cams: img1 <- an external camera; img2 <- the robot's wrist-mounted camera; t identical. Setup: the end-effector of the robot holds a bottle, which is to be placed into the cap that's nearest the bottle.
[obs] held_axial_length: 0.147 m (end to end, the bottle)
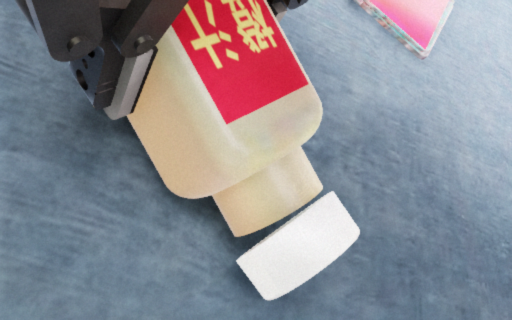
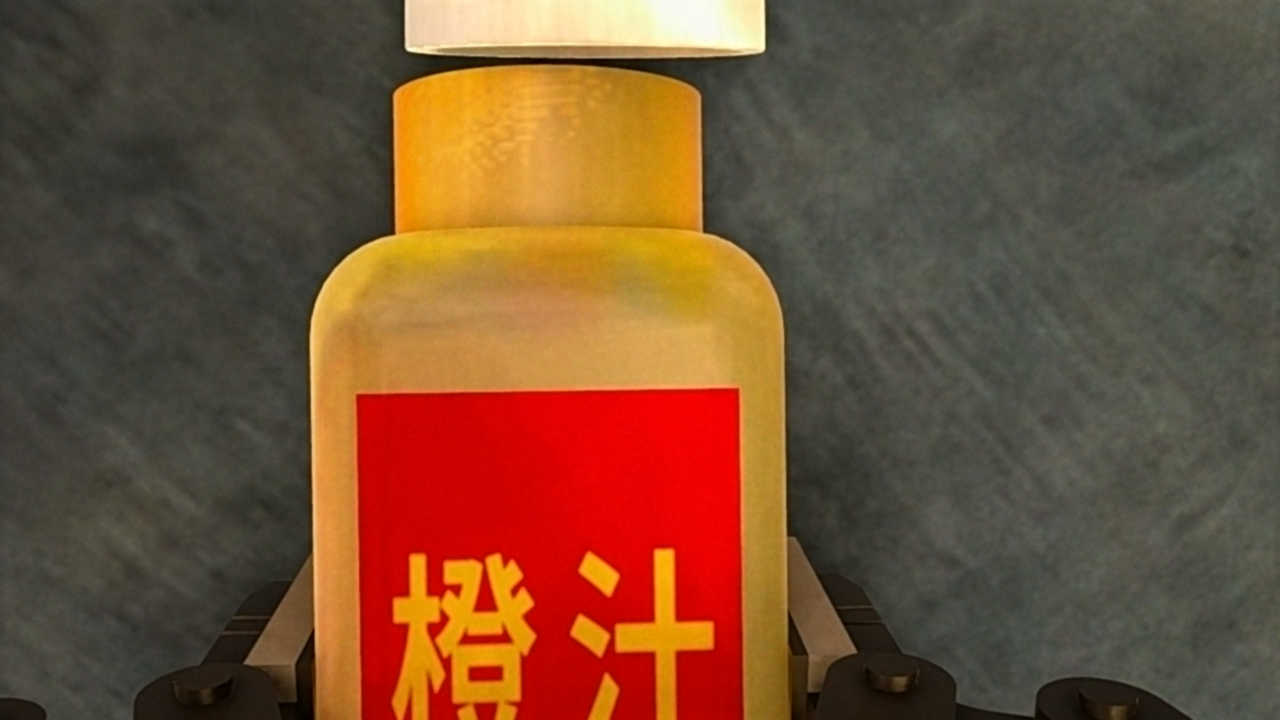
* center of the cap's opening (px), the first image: (284, 225)
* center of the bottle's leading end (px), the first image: (278, 210)
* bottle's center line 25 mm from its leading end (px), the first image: (243, 147)
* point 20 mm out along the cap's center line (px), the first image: (249, 176)
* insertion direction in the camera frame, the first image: [0.58, 0.80, -0.13]
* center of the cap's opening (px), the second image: (586, 51)
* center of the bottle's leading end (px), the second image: (548, 100)
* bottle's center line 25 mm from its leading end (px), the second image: (551, 317)
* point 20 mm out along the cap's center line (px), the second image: (587, 231)
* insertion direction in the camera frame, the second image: [0.00, -0.98, -0.21]
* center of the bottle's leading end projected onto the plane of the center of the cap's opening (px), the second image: (547, 53)
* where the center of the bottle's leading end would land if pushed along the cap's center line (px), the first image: (287, 222)

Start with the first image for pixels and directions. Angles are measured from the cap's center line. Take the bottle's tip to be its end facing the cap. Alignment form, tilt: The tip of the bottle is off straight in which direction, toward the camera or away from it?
The tip is off straight by 10° away from the camera.

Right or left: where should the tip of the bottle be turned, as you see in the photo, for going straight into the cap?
right

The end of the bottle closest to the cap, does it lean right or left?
It leans left.

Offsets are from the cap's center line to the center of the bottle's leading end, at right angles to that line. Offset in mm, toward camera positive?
-5.7 mm

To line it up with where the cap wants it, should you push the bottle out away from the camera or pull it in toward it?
Pull in

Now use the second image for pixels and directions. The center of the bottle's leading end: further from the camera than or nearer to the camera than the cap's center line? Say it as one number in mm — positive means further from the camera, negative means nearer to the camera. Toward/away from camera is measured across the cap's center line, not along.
4.0

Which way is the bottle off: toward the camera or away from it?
Away from the camera, 4.0 mm.
